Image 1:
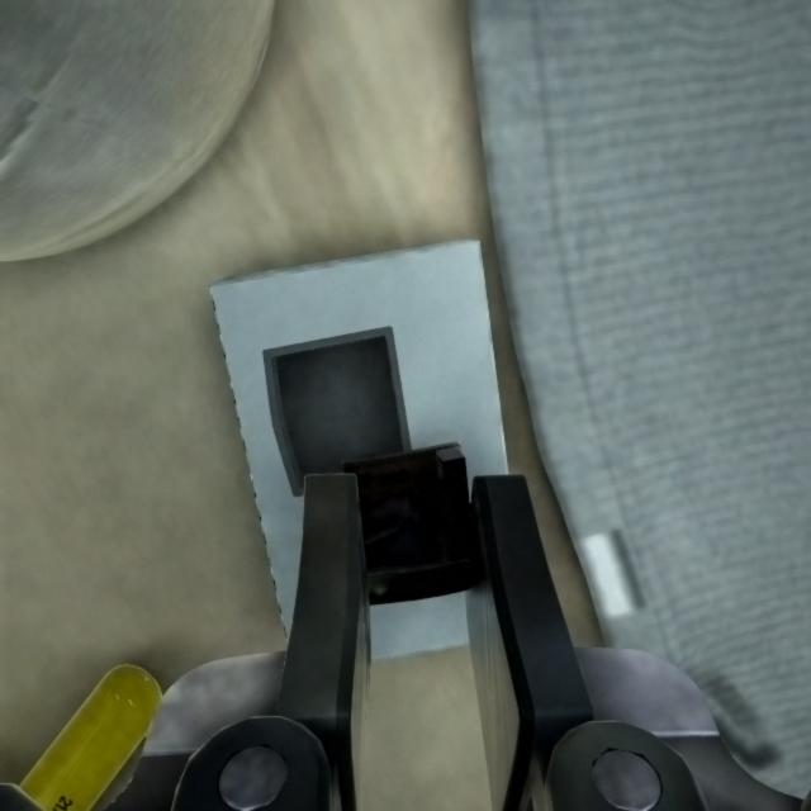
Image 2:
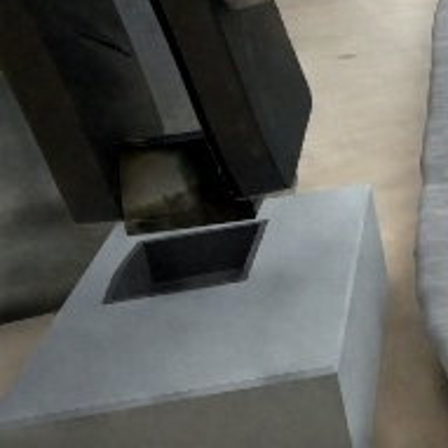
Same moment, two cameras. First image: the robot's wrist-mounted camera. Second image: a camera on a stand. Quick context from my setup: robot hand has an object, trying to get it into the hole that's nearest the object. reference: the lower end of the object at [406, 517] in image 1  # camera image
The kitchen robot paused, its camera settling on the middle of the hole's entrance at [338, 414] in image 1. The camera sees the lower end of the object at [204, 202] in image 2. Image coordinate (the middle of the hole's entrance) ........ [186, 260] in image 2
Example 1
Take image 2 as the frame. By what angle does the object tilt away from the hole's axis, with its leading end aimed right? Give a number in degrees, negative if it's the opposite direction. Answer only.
-1
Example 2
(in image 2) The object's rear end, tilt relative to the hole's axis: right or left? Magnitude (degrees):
right, 1°
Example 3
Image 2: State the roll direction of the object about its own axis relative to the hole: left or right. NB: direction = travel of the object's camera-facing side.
left
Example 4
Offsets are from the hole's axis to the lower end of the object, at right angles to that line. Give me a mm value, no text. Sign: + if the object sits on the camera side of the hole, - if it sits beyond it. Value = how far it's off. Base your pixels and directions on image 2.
15.2
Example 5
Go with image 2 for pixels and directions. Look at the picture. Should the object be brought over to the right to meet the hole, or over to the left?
left
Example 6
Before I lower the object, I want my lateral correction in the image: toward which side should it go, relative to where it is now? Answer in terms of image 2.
The left.
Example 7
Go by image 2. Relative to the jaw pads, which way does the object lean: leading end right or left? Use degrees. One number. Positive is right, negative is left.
-4
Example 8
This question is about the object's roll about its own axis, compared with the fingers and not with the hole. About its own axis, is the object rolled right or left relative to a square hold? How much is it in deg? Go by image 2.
right, 6°
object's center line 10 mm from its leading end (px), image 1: [413, 545]
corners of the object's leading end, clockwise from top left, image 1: [337, 457], [458, 440], [472, 573], [356, 591]
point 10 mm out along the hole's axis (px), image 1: [337, 431]
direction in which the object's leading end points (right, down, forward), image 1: [-0.10, -0.23, 0.97]
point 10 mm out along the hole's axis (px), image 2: [171, 196]
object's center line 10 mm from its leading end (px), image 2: [190, 131]
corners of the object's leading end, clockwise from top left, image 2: [158, 185], [281, 169], [256, 220], [119, 238]
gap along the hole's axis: 12.7 mm
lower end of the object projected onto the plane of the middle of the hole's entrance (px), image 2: [224, 288]
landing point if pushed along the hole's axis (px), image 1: [400, 486]
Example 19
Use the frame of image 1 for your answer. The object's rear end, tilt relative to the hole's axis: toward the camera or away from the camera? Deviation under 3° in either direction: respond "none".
none
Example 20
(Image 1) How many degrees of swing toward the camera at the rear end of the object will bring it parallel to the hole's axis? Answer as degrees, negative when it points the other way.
0
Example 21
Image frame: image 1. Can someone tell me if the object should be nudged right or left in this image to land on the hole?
It should be nudged left.
